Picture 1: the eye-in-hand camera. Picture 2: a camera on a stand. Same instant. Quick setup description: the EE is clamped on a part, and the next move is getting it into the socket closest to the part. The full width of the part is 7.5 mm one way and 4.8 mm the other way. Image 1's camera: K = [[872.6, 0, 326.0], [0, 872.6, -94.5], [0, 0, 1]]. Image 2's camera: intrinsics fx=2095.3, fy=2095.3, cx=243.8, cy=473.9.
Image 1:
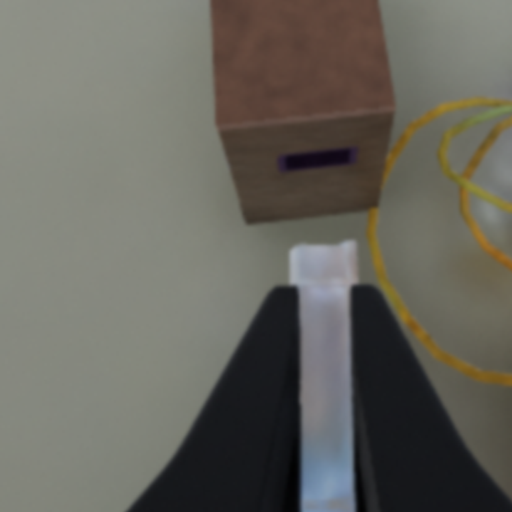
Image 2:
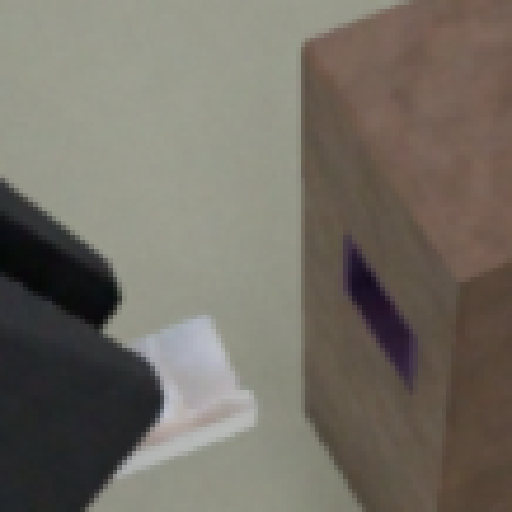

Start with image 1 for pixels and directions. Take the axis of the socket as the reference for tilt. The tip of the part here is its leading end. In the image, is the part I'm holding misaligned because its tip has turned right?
Yes
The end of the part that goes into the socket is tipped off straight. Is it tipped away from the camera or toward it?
toward
